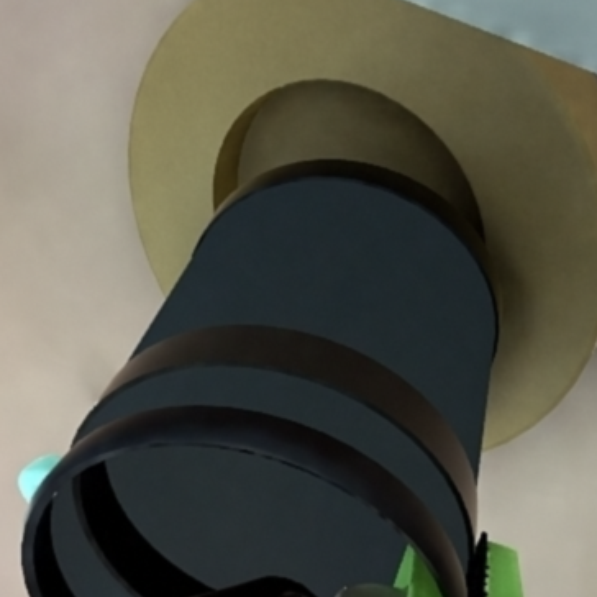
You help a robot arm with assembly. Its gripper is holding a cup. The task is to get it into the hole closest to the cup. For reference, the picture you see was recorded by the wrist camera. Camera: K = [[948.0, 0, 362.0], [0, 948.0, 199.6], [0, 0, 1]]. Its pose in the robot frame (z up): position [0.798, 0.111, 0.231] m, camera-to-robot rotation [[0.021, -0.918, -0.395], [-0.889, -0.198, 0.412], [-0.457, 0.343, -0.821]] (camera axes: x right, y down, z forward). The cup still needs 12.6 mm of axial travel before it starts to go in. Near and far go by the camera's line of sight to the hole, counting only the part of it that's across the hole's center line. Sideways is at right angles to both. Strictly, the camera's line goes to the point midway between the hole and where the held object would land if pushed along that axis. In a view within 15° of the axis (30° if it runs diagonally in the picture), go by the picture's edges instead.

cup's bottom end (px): (346, 296)
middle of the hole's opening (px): (339, 230)
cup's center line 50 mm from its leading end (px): (300, 426)
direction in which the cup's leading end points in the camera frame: [0.18, -0.47, 0.86]
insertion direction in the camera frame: [0.46, -0.34, 0.82]
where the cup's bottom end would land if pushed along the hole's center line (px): (368, 276)
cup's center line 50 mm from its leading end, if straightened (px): (237, 394)
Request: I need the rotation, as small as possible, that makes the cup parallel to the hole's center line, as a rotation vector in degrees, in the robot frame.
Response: [-17, 5, 0]
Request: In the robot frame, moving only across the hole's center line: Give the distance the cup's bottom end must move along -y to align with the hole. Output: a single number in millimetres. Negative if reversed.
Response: -8.9
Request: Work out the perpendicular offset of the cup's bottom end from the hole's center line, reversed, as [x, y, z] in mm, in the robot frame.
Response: [11.9, 8.9, 0.0]
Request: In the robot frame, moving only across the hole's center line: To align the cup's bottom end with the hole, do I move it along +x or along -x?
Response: +x
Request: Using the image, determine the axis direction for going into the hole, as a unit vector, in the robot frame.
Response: [0.00, 0.00, -1.00]
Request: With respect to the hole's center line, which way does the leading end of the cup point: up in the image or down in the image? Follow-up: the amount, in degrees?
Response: up, 16°
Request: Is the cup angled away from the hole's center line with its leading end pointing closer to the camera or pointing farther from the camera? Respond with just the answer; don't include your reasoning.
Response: farther
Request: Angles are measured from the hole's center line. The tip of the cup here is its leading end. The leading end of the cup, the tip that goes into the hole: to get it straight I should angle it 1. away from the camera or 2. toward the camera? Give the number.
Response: 2
